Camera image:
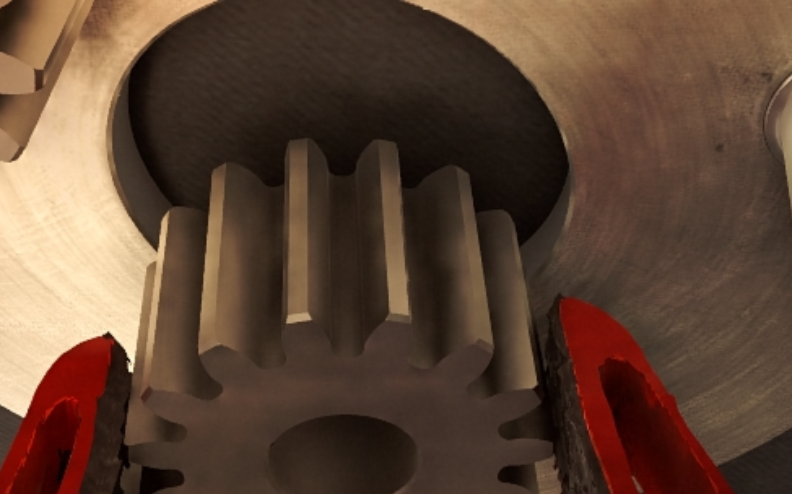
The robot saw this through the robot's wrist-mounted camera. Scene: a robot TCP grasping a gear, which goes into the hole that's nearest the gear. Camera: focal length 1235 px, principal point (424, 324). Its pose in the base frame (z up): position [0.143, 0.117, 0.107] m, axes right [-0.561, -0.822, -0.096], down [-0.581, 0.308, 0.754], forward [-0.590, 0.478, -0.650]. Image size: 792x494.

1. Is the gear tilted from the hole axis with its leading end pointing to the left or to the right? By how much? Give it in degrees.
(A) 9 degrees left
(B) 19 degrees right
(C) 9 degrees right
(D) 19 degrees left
A
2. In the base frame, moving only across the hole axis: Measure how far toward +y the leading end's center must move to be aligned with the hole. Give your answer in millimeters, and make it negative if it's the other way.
-5.3
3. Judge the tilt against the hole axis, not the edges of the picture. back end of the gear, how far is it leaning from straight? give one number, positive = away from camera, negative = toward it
-5°
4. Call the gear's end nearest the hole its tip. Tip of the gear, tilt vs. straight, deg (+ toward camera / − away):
-5°
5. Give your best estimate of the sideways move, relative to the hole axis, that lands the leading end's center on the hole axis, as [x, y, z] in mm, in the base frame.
[8.1, -5.3, 0.0]
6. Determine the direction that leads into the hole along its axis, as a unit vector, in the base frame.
[0.00, 0.00, -1.00]
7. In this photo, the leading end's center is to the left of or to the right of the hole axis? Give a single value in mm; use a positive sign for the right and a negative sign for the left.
2.0
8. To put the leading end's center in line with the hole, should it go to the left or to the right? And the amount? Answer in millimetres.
left, 2.0 mm
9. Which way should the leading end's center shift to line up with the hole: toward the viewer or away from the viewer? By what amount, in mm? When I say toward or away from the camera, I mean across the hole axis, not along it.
toward, 9.5 mm
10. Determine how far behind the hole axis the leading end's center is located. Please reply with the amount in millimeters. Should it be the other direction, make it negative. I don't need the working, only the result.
9.5
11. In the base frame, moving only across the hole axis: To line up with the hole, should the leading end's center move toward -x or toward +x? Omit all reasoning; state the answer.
+x
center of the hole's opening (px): (339, 187)
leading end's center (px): (338, 284)
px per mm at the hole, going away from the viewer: 6.6
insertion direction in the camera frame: [0.10, -0.75, 0.65]
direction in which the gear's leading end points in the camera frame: [-0.07, -0.72, 0.69]
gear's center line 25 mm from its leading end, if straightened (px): (303, 467)
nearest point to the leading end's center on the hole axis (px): (332, 223)
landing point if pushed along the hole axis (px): (345, 249)
